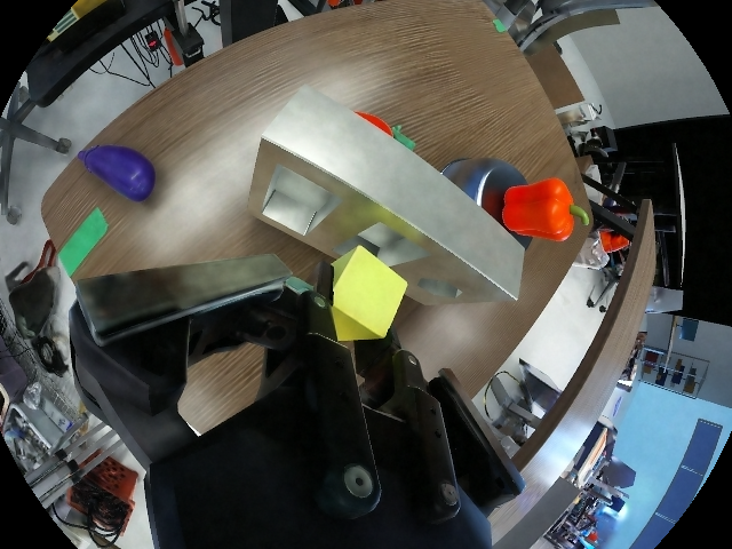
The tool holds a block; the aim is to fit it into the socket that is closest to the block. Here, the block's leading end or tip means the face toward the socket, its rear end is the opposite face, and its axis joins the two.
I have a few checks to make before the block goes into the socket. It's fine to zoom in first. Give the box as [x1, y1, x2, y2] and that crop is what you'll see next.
[280, 160, 470, 350]
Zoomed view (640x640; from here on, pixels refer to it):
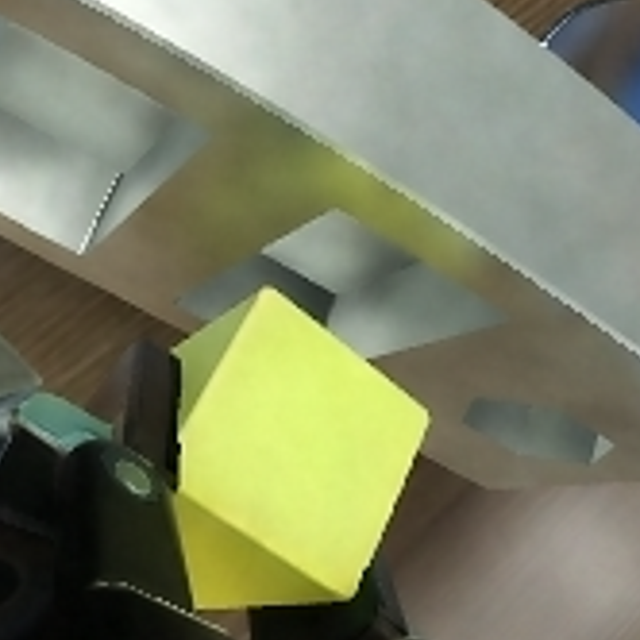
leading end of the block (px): (246, 399)
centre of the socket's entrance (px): (319, 308)
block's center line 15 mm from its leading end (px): (204, 478)
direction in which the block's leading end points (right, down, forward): [0.40, -0.79, 0.47]
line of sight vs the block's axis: 63.9 degrees
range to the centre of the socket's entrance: 14.7 cm
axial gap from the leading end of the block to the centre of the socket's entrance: 17.1 mm
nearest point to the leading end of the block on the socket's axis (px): (282, 406)
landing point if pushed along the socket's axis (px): (283, 304)
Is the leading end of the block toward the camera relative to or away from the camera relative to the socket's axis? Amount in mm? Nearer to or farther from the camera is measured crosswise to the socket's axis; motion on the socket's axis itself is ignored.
3.8 mm away
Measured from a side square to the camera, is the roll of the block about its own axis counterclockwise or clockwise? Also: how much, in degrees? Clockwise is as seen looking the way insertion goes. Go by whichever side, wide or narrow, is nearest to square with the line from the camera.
18.4 degrees clockwise
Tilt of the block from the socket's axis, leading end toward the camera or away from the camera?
away
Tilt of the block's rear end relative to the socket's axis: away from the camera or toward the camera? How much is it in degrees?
11.3 degrees toward
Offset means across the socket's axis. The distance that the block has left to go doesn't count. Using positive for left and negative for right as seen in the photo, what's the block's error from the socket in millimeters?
+5.6 mm
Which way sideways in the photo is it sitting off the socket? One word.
left
